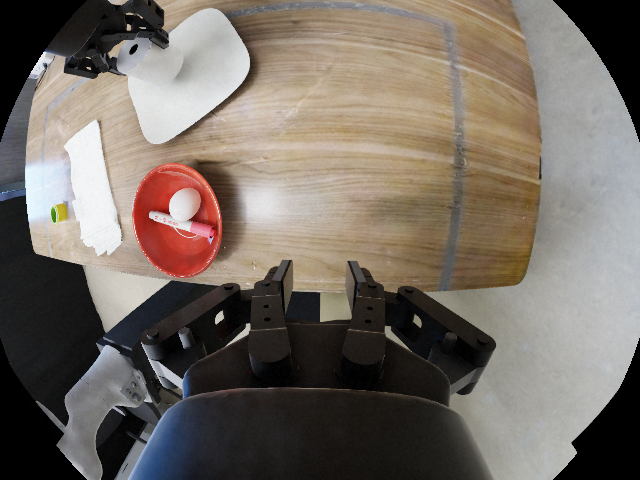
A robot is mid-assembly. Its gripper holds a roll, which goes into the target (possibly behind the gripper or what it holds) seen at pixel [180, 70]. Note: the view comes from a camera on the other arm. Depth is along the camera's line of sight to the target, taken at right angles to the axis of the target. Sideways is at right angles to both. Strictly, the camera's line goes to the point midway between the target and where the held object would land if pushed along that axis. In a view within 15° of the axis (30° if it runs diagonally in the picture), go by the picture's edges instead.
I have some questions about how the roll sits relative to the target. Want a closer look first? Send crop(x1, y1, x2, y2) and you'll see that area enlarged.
crop(70, 0, 290, 220)
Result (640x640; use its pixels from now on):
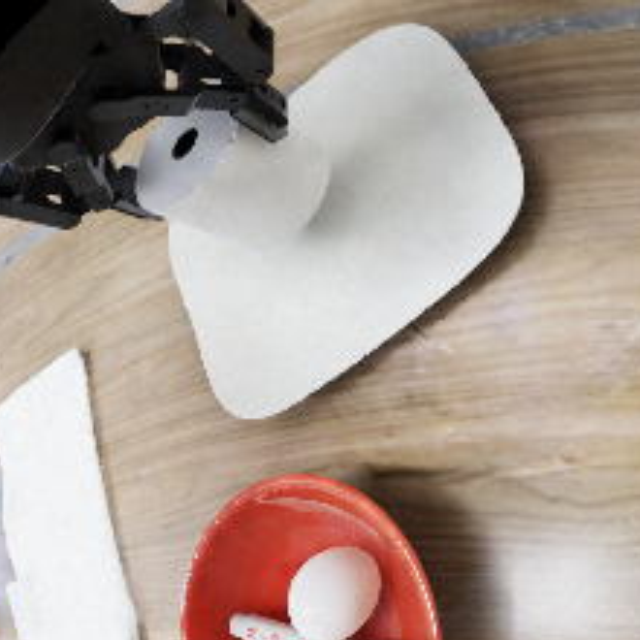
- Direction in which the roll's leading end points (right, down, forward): [0.01, -0.29, 0.96]
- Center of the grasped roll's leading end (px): (278, 194)
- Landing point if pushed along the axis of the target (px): (296, 205)
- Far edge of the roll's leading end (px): (248, 175)
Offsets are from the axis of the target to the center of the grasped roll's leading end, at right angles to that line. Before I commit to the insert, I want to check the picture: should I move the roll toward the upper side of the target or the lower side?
Move it toward the upper side in the picture.
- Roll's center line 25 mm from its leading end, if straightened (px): (252, 178)
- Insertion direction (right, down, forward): [0.01, -0.26, 0.97]
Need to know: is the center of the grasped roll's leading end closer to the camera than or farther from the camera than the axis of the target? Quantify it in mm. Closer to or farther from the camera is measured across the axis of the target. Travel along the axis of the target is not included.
Hard to tell from this view: somewhere between 14.0 mm farther and 25.0 mm farther. I'd look again from closer, or from another side.
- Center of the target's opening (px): (321, 204)
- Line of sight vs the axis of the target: 44°
